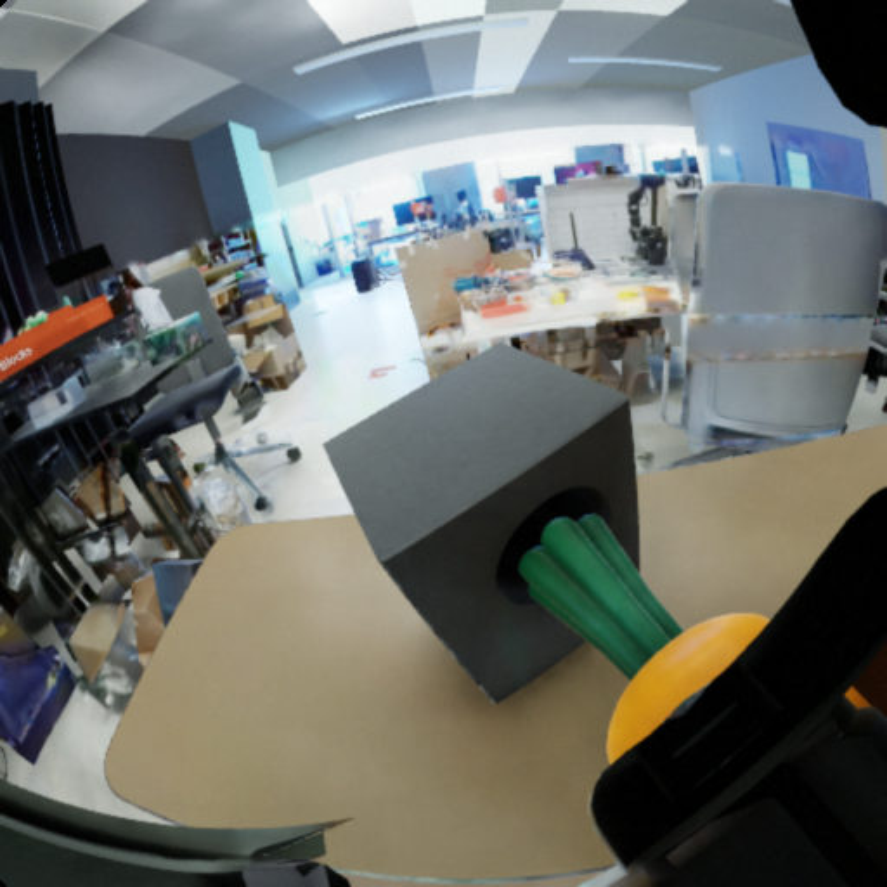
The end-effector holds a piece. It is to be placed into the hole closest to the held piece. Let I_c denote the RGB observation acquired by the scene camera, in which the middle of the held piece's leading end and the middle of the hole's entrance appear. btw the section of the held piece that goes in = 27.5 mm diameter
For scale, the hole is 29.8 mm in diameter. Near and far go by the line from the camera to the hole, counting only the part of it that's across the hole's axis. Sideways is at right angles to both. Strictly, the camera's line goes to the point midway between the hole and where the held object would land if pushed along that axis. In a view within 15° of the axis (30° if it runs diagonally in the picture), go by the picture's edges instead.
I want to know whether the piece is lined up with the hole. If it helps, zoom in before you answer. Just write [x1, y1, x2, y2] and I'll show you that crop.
[430, 360, 840, 770]
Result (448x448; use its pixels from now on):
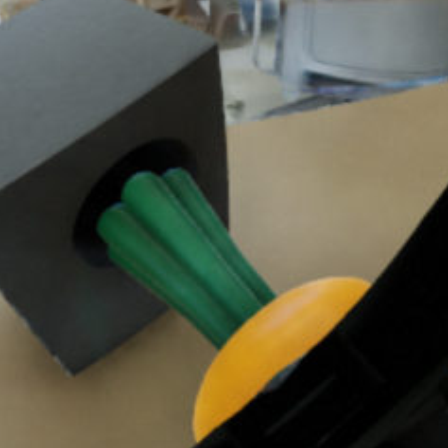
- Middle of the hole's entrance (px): (140, 207)
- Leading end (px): (143, 211)
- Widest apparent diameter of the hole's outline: 159 px
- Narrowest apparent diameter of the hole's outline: 87 px
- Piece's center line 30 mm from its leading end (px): (250, 326)
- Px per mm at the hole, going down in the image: 5.3
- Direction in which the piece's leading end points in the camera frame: [-0.31, -0.36, 0.88]
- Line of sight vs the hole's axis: 56°
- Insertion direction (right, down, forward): [-0.42, -0.40, 0.81]
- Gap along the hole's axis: 3.2 mm
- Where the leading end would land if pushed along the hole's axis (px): (132, 200)
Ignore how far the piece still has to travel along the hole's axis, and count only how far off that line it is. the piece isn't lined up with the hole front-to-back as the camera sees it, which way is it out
forward, toward the camera
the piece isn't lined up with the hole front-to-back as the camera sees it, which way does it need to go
back, away from the camera
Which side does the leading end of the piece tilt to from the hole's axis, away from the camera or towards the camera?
Away
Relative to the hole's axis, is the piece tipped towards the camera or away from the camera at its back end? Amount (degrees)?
Towards, 7°
